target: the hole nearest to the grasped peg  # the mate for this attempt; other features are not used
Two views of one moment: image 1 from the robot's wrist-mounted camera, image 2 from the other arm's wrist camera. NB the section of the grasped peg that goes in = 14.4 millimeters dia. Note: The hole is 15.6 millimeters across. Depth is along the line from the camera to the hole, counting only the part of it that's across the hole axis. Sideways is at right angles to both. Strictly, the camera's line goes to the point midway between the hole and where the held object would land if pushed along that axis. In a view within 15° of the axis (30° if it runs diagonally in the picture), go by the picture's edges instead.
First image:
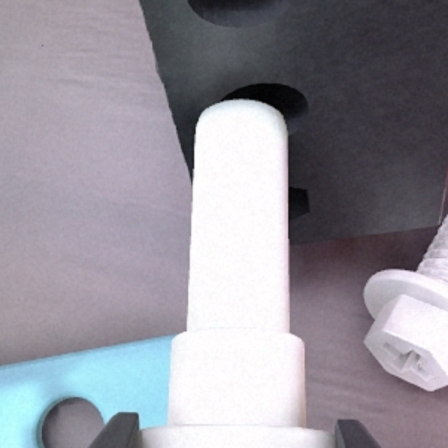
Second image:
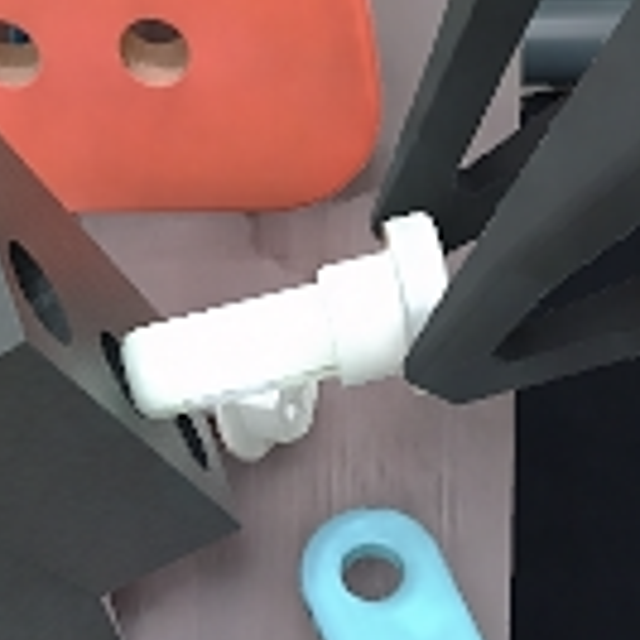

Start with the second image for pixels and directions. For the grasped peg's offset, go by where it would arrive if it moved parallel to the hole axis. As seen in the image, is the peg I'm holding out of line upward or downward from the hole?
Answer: downward
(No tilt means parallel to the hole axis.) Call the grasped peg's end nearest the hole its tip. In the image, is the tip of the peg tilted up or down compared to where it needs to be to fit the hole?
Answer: up
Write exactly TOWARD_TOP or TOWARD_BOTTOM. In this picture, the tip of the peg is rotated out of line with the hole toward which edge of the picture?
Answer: TOWARD_TOP
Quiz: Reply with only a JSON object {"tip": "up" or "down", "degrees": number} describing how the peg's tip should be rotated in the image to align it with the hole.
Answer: {"tip": "down", "degrees": 12}
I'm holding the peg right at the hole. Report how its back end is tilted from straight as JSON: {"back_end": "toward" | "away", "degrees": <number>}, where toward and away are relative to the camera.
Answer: {"back_end": "away", "degrees": 5}
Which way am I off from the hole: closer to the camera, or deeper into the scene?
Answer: Closer to the camera.
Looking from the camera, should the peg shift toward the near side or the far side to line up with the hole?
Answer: Far side
